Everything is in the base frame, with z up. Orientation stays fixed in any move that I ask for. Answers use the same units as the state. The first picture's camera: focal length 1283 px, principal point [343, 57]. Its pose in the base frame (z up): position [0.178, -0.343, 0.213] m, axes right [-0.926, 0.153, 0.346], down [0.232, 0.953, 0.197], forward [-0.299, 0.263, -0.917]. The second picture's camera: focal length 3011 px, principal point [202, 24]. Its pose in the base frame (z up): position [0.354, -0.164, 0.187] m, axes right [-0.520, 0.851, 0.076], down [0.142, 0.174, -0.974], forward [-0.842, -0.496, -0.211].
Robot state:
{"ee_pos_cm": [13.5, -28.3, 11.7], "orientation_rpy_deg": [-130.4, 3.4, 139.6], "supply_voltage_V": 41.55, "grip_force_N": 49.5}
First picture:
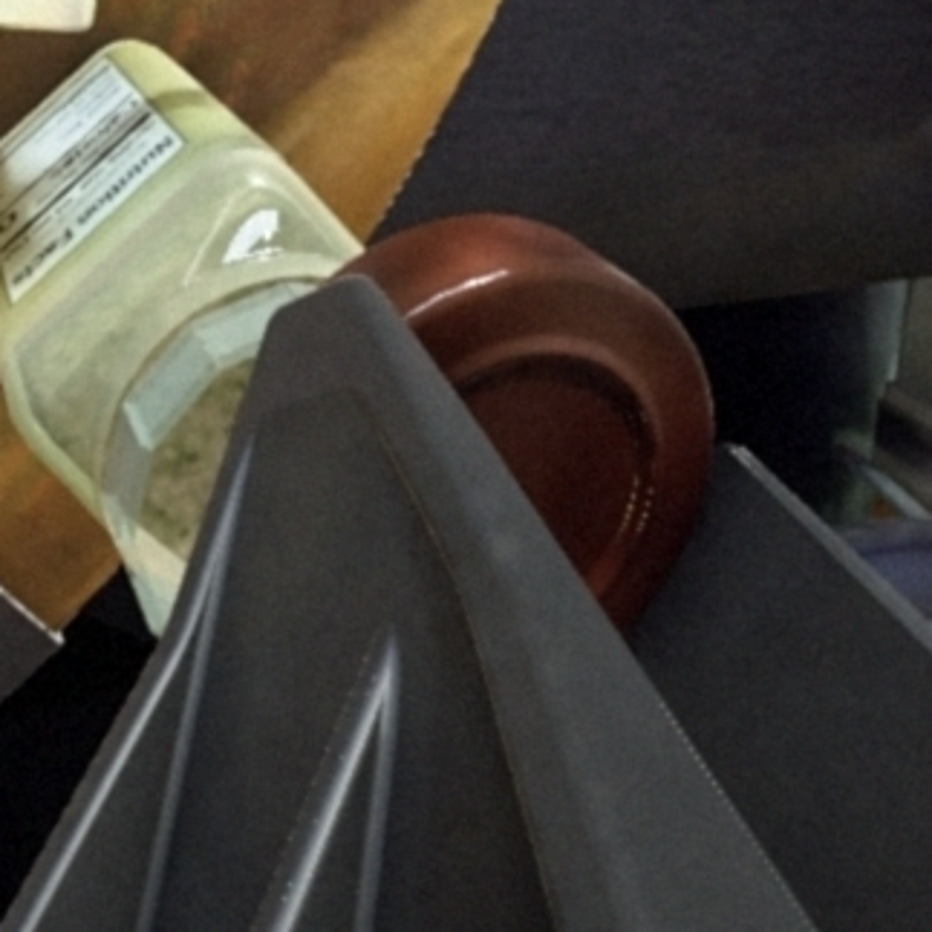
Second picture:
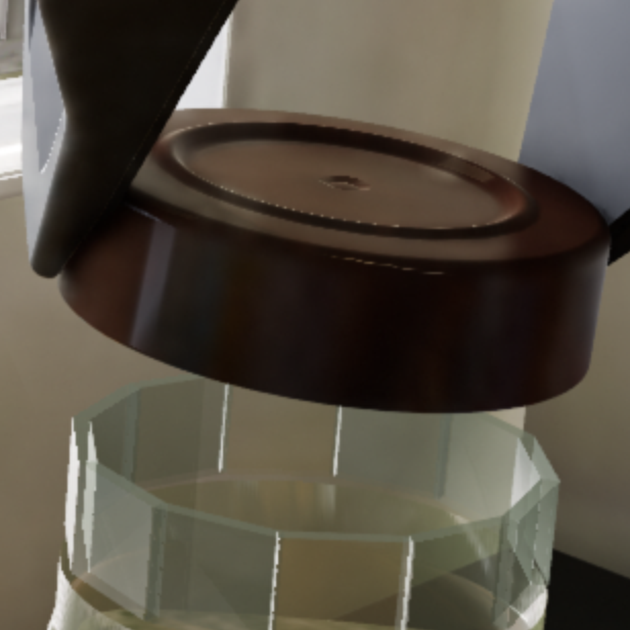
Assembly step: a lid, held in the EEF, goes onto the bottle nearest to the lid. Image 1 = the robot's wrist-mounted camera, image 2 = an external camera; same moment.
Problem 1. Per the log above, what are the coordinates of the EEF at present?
[13.5, -28.3, 11.7]
